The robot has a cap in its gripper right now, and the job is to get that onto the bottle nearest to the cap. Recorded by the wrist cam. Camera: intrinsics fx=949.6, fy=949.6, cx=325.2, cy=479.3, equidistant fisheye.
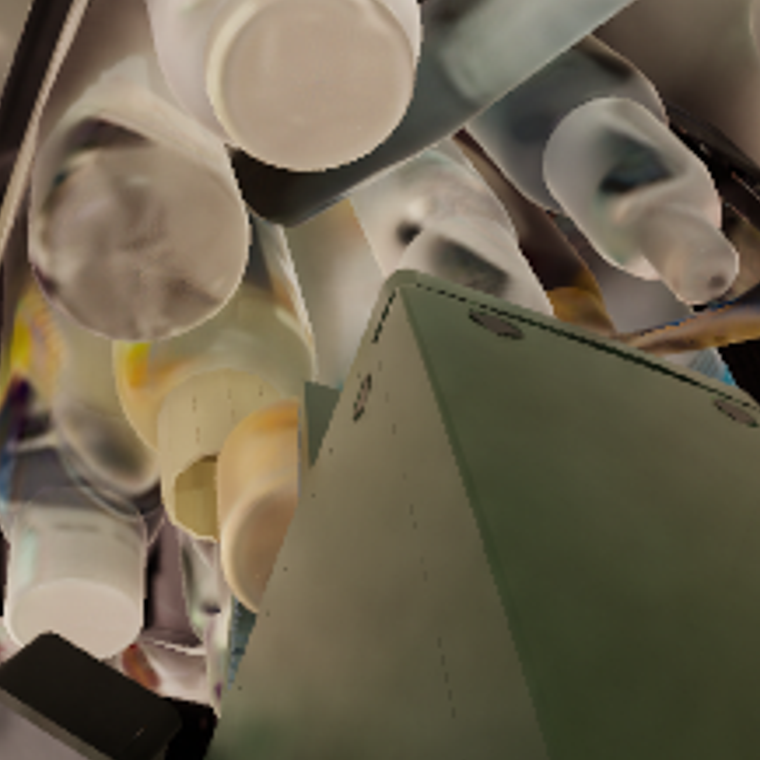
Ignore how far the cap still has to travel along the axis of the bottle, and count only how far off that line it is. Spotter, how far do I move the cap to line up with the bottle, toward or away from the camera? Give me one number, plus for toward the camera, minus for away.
-12.1 mm
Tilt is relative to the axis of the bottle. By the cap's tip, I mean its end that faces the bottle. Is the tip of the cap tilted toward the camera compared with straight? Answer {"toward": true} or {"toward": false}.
{"toward": false}
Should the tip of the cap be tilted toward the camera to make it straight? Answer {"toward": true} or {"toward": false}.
{"toward": true}
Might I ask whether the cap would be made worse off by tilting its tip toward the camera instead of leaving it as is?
No
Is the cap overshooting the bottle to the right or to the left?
right
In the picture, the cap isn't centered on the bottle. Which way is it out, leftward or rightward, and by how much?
Rightward, 17.2 mm
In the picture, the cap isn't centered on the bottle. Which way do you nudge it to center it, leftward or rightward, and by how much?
Leftward, 17.2 mm
